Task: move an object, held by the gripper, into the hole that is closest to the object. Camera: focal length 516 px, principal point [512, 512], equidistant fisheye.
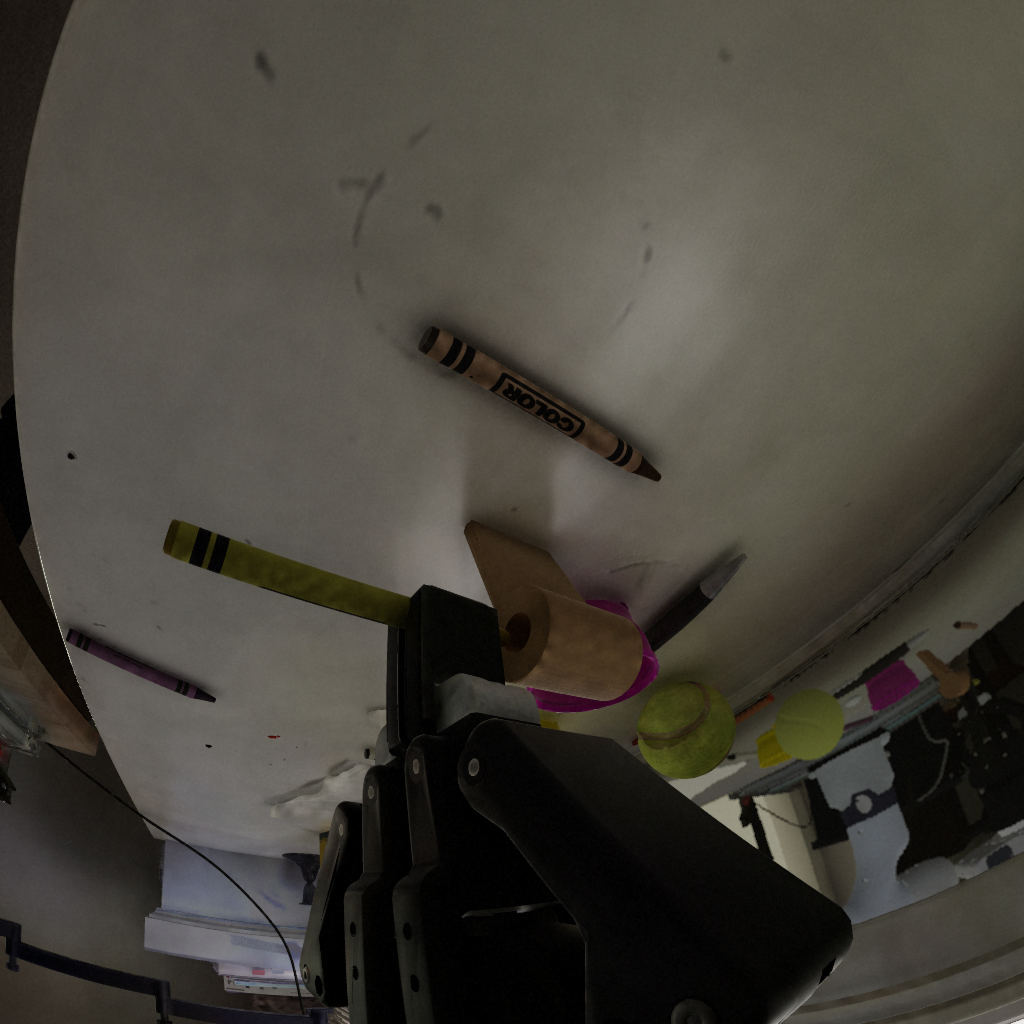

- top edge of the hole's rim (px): [522, 612]
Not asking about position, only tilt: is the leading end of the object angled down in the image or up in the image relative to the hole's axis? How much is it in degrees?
up, 1 degree
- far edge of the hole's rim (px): [504, 629]
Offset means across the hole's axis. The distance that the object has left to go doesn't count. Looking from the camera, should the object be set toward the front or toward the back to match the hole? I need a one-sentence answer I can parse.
It should be set toward the front.
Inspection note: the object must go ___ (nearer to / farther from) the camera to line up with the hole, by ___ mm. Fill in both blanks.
Nearer to, 2.6 mm
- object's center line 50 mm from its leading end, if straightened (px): [329, 585]
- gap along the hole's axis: 1.0 mm
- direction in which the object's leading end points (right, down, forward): [0.78, 0.33, 0.53]
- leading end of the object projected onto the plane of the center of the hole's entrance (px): [508, 640]
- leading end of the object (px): [505, 639]
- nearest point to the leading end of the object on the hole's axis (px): [513, 632]
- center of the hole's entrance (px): [516, 632]
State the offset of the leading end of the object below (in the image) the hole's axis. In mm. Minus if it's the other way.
2.5
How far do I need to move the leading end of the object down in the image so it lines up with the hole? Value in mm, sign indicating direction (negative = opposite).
-2.5
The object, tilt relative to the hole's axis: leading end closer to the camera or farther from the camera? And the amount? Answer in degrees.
farther, 1 degree
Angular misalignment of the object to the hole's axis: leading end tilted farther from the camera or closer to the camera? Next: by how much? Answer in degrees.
farther, 1 degree
